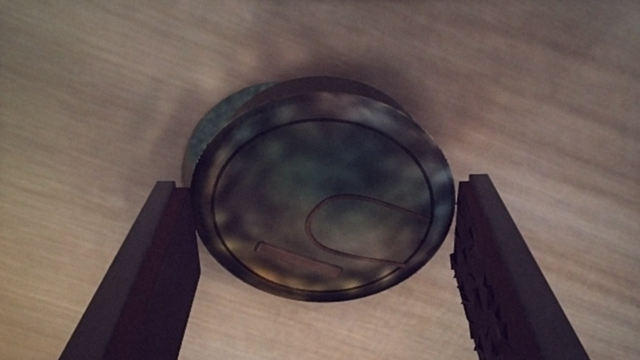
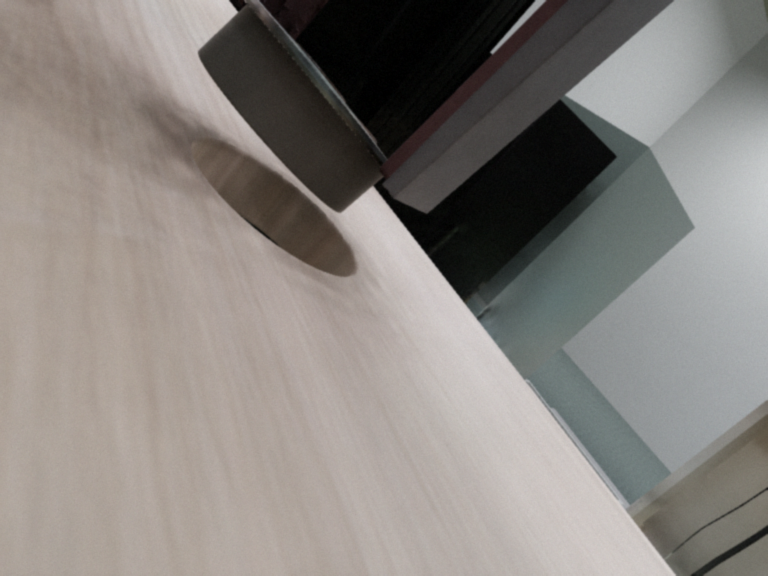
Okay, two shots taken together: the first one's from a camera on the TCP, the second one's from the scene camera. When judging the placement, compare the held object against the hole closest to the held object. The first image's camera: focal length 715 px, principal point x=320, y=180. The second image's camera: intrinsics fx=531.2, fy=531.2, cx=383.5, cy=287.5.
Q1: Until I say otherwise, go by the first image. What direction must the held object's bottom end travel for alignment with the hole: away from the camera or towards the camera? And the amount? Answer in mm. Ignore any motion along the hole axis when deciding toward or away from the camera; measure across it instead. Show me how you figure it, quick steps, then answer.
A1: The first image: leading end at x=321, y=168, hole at x=285, y=178
The second image: leading end at x=274, y=136, hole at x=281, y=205
Let g be the gap along the axis, d the offset away from the first image's camera, and s the offset to the right in the first image
s ≈ 7.8 mm
In the first image it looks -1.5 mm out along the axis: 0.44 g + 0.89 d - 0.05 s = -1.5
In the second image it looks 10.5 mm out along the axis: 0.96 g + 0.25 d + 0.13 s = 10.5
Solving: g = 11.7 mm, d = -7.0 mm
Answer: 7.0 mm away
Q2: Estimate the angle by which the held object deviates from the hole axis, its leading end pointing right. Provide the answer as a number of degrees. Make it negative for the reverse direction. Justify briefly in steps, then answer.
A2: Leading end at x=321, y=168
10 mm back along its center line: x=321, y=199
If it were straight, that would be at x=325, y=191
The difference has a component of 4.7 px left
At about 5.28 px/mm, that's 4.7 / 5.28 = 0.9 mm
Its rear end leans asin(0.9 / 10) = 5° that way, so its leading end points right
Answer: 5
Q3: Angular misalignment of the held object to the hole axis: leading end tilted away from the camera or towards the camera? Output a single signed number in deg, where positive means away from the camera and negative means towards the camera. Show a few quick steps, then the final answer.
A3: If it were straight, the held object would be seen about 26° from end-on
It's seen about 35° from end-on
Its rear end leans 35 - 26 = 9° away from the camera, so its leading end points towards the camera
Answer: -9
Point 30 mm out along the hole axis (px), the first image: x=289, y=251
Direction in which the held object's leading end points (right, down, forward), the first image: [0.01, -0.59, 0.81]
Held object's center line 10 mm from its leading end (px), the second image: x=310, y=104
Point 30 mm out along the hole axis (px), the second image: x=368, y=100
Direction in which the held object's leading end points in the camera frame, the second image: [-0.77, 0.63, 0.13]
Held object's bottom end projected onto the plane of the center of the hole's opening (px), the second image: x=242, y=177
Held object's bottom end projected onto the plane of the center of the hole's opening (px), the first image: x=317, y=145
